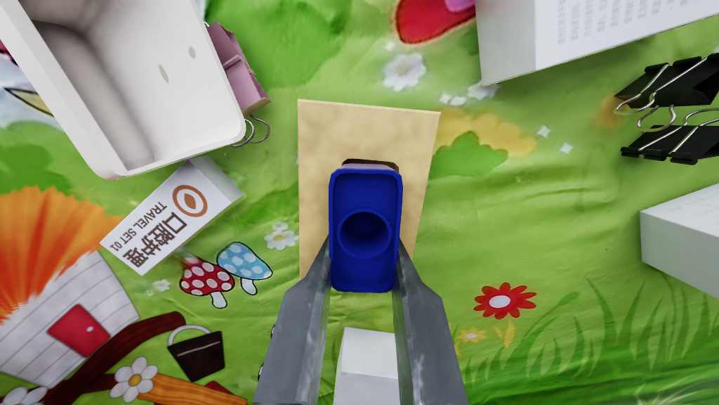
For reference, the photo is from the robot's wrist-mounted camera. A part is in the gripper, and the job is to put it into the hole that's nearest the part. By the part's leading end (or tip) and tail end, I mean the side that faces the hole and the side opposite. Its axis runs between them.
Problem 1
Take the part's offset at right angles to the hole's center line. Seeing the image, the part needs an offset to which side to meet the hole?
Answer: The right

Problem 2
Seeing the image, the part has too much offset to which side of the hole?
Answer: The left

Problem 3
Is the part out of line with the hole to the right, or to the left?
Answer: left

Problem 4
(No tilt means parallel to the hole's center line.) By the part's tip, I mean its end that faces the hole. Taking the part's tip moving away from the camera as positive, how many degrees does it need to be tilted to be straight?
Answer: -4°

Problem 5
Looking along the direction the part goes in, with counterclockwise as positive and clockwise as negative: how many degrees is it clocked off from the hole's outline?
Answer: 3°
